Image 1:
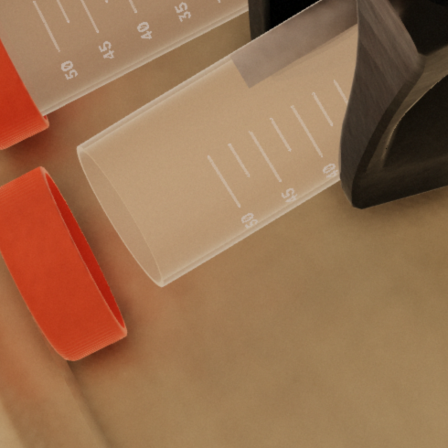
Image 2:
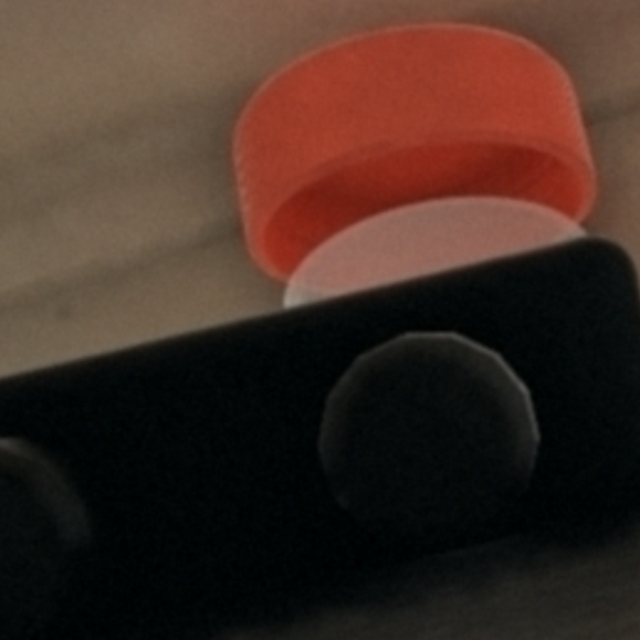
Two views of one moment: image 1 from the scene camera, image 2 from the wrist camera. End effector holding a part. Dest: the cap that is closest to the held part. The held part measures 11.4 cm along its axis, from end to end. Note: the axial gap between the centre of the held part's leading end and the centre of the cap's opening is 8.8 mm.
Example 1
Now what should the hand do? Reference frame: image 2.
Swing the part's back end 7 degrees to the far side, pivoting on its leading end. Shift the part 3.8 mm to the far side. Then push it straight in.
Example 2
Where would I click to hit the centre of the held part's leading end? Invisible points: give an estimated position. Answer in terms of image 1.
(120, 216)
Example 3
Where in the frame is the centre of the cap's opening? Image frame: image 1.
(85, 250)
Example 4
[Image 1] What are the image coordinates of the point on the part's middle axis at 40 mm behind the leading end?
(311, 101)
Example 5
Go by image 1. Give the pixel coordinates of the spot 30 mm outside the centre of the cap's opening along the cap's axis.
(230, 176)
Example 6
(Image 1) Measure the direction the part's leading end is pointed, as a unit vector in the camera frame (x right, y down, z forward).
[-0.85, 0.51, 0.11]
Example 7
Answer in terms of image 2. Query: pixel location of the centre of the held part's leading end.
(442, 287)
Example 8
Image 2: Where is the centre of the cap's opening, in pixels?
(425, 223)
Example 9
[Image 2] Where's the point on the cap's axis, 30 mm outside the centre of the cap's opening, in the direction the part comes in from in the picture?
(482, 509)
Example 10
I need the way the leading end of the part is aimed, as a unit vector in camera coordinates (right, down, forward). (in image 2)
[-0.21, -0.90, 0.38]
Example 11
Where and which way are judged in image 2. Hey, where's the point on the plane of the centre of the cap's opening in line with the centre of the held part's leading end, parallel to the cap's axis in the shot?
(425, 205)
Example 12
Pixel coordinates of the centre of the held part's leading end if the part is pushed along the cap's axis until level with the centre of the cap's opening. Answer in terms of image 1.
(77, 238)
